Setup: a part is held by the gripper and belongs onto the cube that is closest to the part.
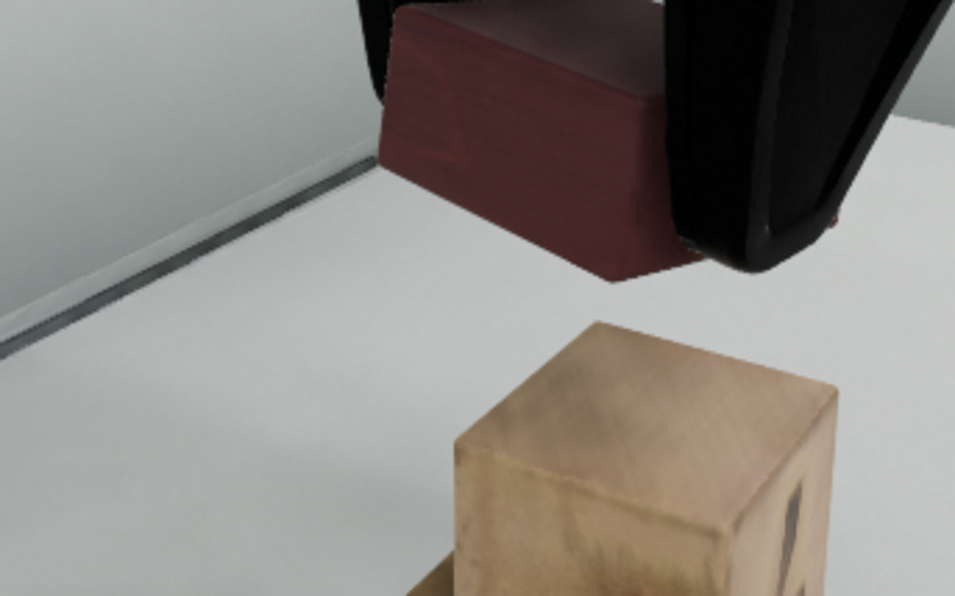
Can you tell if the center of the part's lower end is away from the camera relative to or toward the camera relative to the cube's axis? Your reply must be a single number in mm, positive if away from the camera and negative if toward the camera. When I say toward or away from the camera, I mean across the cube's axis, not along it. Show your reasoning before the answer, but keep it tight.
Leading end at [607, 198], cube at [653, 408]
Gap along the axis ≈ 27.7 mm
Pushed straight on, it lands at [602, 477]
Its miss has a component of 70.0 px toward the camera
Scale that way ≈ 5.58 px/mm
Offset = 70.0 / 5.58 = 12.5 mm
So: -12.5
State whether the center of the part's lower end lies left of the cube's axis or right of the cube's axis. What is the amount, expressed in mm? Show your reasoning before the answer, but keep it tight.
Leading end at [607, 198], cube at [653, 408]
Gap along the axis ≈ 27.7 mm
Pushed straight on, it lands at [602, 477]
Its miss has a component of 49.3 px left
Scale that way ≈ 10.42 px/mm
Offset = 49.3 / 10.42 = 4.7 mm
So: left, 4.7 mm
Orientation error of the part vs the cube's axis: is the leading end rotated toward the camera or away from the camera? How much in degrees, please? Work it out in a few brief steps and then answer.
If it were straight, the part would be seen about 67° from end-on
It's seen about 71° from end-on
Its tail end leans 71 - 67 = 4° away from the camera, so its leading end points toward the camera
So: toward, 4°
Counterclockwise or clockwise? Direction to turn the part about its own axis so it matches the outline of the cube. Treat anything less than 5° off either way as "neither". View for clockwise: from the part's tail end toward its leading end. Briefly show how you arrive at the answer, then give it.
Across its leading end, its midline runs from [496, 147] to [735, 257]
Matched to the cube, that would run from [467, 154] to [761, 247]
So it's rolled about 16° clockwise
So: counterclockwise
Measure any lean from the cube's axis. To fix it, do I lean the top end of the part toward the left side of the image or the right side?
Left side
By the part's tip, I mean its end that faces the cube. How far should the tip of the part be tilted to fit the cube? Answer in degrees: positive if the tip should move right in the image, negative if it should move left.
+7°
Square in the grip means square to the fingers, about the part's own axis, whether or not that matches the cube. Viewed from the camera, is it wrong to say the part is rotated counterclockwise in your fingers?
Yes
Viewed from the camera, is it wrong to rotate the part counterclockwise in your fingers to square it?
No
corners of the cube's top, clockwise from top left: [447, 438], [594, 315], [844, 381], [728, 526]
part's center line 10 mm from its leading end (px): [624, 89]
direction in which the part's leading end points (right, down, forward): [-0.15, 0.96, 0.22]
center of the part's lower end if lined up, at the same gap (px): [660, 148]
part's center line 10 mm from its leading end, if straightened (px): [609, 90]
